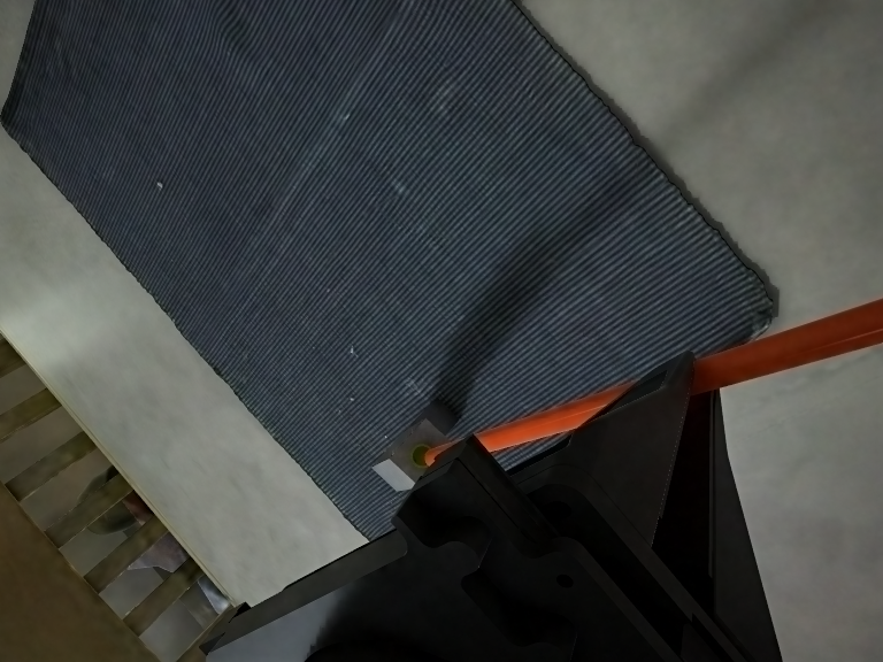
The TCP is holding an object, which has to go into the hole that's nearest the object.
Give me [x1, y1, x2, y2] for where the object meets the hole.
[360, 390, 480, 510]
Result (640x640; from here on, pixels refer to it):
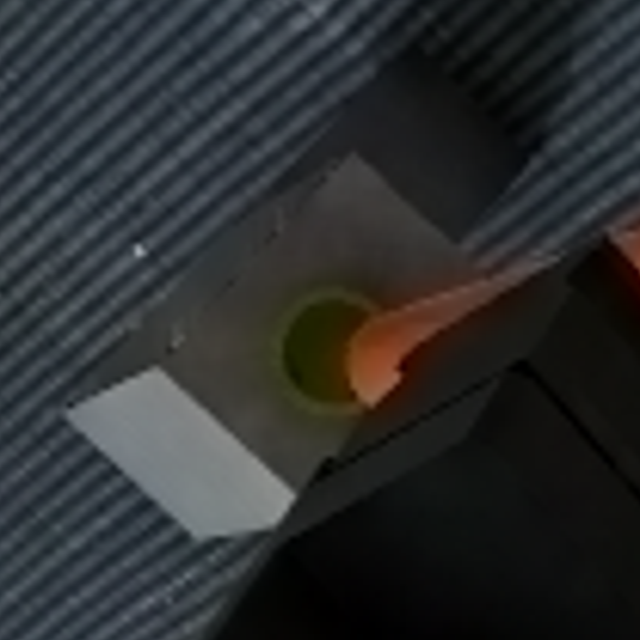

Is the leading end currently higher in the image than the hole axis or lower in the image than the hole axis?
lower
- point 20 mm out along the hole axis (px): (383, 332)

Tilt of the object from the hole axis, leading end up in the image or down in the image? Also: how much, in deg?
Can't tell exactly from this view: probably between 51° up and 18° down. A closer look or another angle would help.
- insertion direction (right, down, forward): [-0.23, 0.26, 0.94]

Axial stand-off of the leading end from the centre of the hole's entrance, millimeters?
Hard to tell from nearly end-on: roughly 0 to 7 mm. A side view would help.
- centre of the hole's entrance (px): (334, 352)
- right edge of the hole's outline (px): (385, 353)
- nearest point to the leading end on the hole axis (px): (342, 349)

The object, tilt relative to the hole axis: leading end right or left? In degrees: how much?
Can't tell exactly from this view: probably between 34° left and 35° right. A closer look or another angle would help.
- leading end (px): (389, 364)
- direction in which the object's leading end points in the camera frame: [-0.45, 0.29, 0.84]
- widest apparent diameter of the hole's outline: 105 px
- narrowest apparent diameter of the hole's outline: 102 px
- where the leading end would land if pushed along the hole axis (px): (380, 367)
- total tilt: 14°
